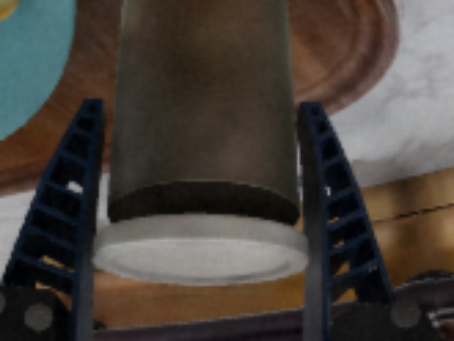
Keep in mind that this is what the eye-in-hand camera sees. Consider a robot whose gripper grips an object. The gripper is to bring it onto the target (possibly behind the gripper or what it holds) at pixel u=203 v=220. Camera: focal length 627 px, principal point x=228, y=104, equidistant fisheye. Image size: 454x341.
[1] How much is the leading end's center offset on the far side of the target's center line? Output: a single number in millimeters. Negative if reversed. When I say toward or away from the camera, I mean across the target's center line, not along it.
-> 0

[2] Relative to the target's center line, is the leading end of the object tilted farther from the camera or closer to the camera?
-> closer

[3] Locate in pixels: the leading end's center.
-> x=200, y=242

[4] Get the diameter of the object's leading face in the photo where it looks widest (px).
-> 214

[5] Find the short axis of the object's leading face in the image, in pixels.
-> 51

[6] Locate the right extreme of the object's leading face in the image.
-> x=307, y=242

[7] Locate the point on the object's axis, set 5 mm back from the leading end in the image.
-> x=200, y=267

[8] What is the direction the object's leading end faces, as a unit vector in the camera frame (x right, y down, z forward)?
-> [0.00, -0.90, 0.44]

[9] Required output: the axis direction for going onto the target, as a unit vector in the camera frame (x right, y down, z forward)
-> [-0.01, -0.86, 0.51]

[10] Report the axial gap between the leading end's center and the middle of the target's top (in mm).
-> 5

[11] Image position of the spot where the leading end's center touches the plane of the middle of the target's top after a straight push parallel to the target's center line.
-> x=200, y=220

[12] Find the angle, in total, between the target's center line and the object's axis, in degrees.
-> 5
